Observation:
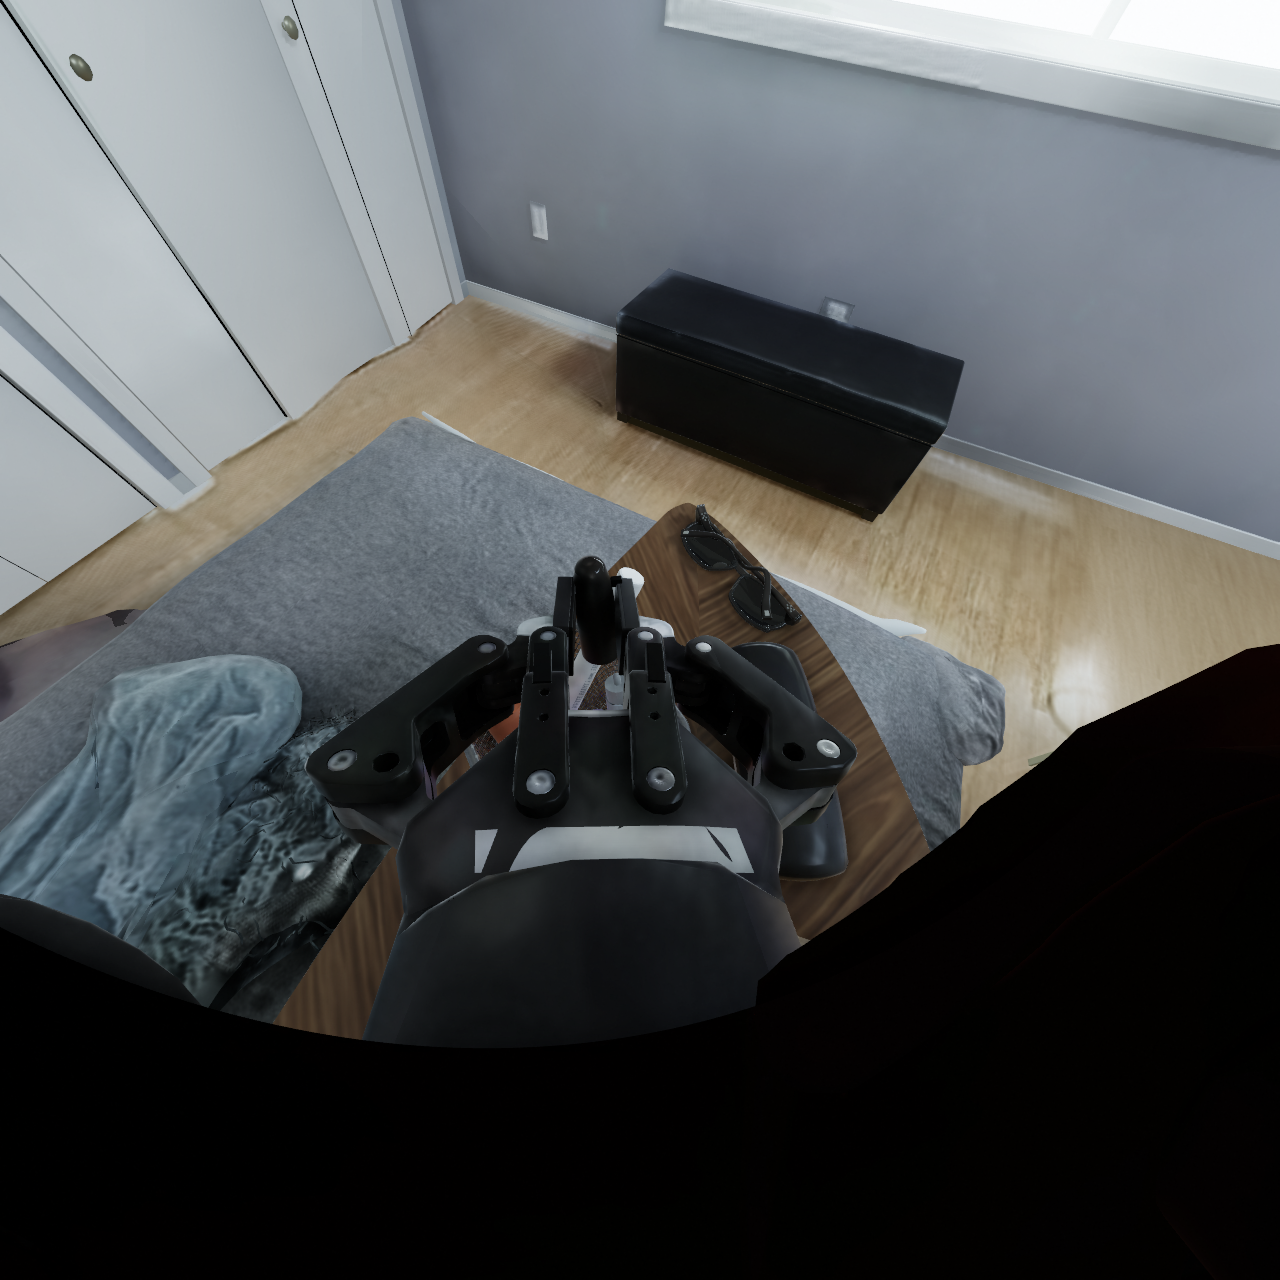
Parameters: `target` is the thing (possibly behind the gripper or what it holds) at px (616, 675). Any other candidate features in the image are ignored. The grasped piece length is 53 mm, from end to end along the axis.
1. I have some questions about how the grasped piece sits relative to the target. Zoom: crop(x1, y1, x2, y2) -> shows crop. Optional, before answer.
crop(550, 600, 670, 720)
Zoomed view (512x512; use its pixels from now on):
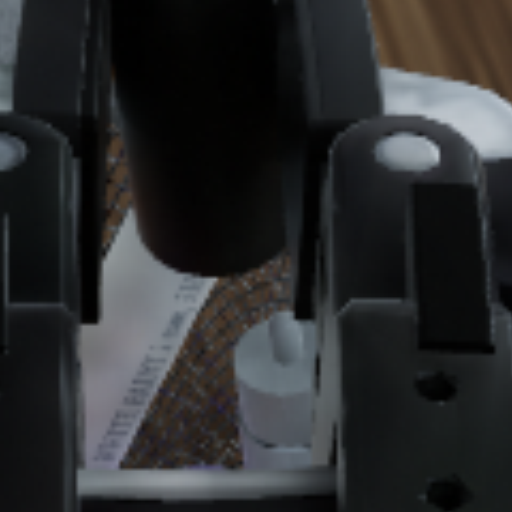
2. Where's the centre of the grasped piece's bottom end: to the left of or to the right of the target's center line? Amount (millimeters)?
left, 6 mm
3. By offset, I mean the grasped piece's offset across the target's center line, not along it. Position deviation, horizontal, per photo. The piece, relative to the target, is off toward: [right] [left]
Left
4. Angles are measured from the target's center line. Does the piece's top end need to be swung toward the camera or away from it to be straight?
The top end needs to be swung toward the camera.
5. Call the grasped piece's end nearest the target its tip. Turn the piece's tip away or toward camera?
away
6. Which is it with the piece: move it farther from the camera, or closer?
Move it farther from the camera, 2 mm.
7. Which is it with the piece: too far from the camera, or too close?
Too close to the camera, 2 mm.
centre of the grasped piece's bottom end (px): (219, 212)
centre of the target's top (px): (283, 320)
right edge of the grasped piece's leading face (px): (303, 203)
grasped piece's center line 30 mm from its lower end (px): (192, 17)
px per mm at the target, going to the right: 7.9
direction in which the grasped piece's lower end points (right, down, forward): [0.02, 0.66, 0.75]
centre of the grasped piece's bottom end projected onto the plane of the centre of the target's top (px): (235, 338)
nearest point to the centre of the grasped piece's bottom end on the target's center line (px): (273, 192)
